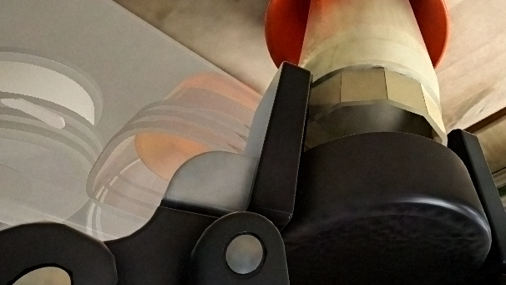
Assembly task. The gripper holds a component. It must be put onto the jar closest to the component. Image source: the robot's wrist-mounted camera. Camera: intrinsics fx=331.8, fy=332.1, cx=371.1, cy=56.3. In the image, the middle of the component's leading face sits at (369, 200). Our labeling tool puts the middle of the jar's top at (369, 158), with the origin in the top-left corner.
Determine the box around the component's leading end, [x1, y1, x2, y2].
[265, 130, 468, 251]
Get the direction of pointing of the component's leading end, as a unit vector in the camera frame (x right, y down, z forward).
[-0.10, -0.57, 0.82]
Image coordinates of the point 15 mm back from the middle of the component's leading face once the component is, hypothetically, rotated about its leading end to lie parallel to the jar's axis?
(372, 268)
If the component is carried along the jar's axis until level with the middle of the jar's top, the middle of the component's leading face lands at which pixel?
(367, 159)
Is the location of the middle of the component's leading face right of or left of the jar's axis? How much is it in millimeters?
left, 0.3 mm
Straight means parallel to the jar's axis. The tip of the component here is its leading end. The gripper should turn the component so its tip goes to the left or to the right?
So the tip goes to the right.
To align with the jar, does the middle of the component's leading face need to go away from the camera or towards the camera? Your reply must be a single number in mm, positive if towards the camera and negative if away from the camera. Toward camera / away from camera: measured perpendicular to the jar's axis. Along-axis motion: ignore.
0.5
